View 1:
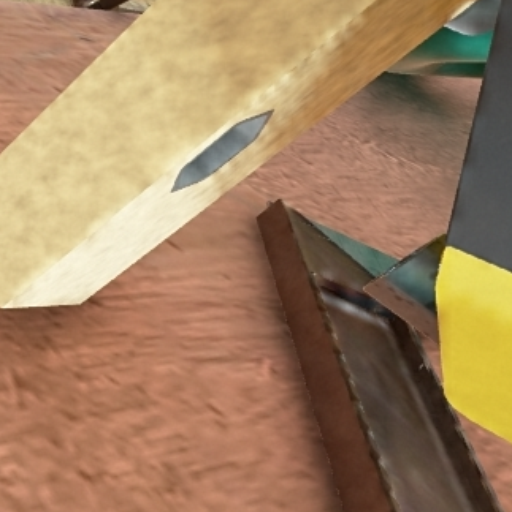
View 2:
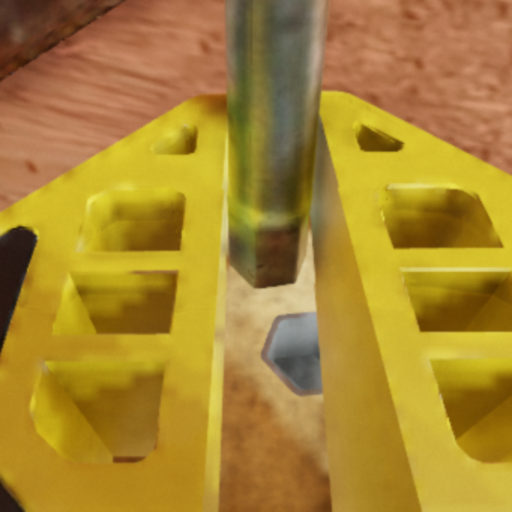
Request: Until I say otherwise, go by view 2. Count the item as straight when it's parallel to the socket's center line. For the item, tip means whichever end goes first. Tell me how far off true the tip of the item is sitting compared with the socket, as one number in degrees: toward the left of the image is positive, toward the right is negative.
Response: -4°
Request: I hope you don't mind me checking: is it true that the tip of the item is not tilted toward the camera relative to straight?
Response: Yes
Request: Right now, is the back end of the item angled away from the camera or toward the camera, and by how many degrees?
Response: Toward the camera, 2 degrees
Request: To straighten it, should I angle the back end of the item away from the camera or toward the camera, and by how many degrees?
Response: Away from the camera, 2 degrees
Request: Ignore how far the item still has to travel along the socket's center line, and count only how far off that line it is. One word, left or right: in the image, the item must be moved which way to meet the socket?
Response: right
